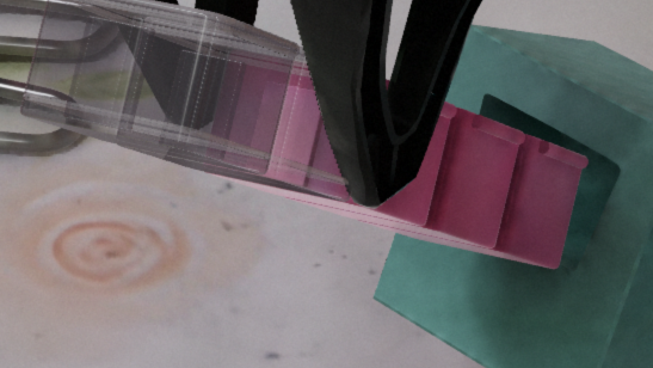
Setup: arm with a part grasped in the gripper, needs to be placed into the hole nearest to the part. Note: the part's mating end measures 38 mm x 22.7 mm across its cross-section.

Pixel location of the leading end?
[500, 198]
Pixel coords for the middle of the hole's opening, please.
[533, 182]
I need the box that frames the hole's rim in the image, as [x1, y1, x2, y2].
[460, 96, 620, 268]
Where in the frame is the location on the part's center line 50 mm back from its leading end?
[385, 157]
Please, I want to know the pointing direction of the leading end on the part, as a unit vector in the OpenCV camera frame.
[0.43, 0.16, 0.89]
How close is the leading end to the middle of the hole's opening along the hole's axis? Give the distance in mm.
11.6 mm
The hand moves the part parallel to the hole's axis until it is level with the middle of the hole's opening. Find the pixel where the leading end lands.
[539, 201]
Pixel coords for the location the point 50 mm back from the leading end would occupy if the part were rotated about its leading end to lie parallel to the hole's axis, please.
[323, 184]
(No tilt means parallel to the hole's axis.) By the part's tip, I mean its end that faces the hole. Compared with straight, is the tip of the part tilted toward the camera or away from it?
The tip is tilted 15° away from the camera.
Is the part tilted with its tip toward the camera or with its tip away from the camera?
It's tilted 15° with its tip away from the camera.
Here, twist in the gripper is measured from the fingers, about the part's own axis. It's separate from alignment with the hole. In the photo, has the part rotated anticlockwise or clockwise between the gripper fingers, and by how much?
It has rotated 9° anticlockwise between the fingers.
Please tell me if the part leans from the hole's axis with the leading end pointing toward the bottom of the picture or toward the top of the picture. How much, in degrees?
down, 7°
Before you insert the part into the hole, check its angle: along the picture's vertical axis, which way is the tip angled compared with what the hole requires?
Down
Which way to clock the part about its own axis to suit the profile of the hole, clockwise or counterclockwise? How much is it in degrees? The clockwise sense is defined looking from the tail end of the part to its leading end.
clockwise, 14°
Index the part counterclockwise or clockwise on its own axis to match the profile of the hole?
clockwise
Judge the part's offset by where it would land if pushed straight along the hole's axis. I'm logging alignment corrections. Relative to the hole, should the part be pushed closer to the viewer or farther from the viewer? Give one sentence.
It should be pushed farther from the viewer.
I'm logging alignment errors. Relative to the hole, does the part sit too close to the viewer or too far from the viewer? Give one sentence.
It sits too close to the viewer.
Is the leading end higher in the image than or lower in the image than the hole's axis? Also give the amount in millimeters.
lower, 3.5 mm
